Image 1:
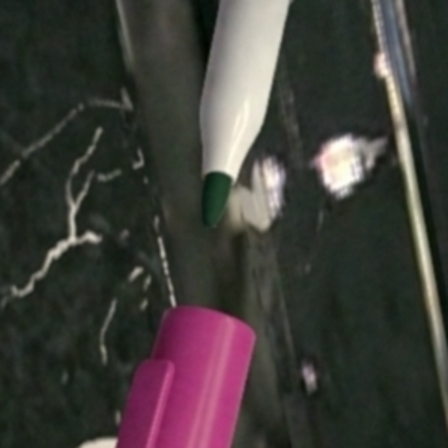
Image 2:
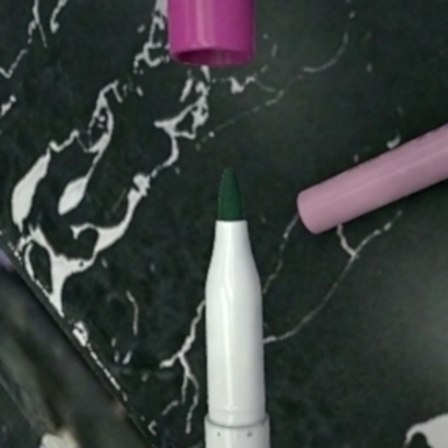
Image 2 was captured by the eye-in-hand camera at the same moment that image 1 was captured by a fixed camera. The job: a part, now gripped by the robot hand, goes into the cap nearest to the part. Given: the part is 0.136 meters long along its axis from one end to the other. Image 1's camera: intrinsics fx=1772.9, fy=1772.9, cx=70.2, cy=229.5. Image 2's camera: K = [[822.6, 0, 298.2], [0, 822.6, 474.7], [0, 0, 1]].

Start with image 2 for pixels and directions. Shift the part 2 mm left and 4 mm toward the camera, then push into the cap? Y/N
No. Swing the part's back end 9° toward the camera, pivoting on its leading end. Then make that move, and slide it straight in.
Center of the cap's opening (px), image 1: [209, 325]
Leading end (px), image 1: [208, 227]
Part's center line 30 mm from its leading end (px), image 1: [249, 26]
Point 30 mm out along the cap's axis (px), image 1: [267, 95]
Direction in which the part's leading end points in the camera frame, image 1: [-0.21, 0.85, -0.48]
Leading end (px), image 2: [229, 168]
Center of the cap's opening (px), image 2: [212, 57]
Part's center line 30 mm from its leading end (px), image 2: [236, 378]
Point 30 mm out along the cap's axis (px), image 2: [221, 298]
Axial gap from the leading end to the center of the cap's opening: 13 mm
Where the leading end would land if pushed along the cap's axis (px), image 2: [226, 64]
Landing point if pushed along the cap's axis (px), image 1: [182, 327]
